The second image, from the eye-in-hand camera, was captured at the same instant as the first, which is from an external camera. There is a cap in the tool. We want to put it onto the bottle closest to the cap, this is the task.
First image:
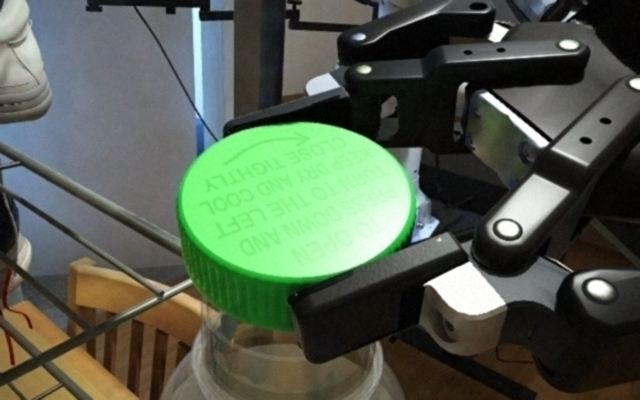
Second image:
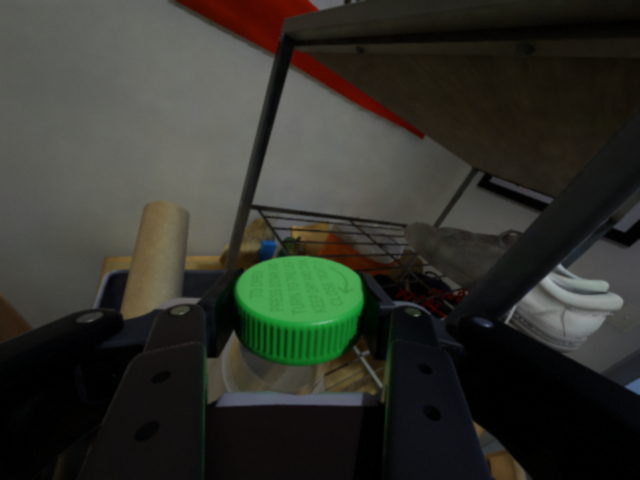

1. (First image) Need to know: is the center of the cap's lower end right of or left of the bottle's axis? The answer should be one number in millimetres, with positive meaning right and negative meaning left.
0

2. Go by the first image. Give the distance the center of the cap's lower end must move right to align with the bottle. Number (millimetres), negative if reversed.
0

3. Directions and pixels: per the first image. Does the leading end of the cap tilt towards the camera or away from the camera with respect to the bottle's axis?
Away

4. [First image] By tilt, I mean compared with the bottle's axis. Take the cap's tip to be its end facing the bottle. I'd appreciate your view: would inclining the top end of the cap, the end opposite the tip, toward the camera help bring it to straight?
No
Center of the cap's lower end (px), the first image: (297, 234)
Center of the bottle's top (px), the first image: (291, 299)
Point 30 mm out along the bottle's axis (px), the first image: (297, 201)
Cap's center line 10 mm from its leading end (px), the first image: (297, 207)
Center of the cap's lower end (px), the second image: (300, 312)
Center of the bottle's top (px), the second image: (286, 338)
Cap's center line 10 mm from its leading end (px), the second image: (301, 293)
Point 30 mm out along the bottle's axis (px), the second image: (307, 296)
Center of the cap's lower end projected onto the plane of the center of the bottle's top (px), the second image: (287, 339)
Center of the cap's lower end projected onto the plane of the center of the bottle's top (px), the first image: (293, 298)

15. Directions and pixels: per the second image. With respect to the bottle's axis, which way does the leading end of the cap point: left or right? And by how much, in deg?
20 deg right

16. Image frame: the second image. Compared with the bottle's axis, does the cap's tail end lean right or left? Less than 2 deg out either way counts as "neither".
Left
